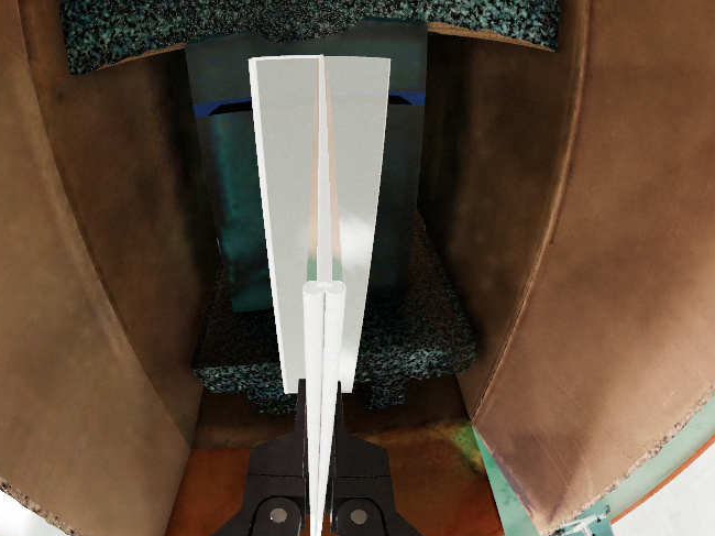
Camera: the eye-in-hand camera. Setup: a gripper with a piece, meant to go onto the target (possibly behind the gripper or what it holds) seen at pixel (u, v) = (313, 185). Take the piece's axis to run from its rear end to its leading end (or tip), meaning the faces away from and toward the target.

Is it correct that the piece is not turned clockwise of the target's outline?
No
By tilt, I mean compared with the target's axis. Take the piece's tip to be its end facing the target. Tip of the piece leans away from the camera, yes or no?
No
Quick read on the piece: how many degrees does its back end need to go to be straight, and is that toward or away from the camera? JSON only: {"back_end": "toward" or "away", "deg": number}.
{"back_end": "toward", "deg": 6.8}
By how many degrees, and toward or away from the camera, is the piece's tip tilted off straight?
6.8 degrees, toward the camera.
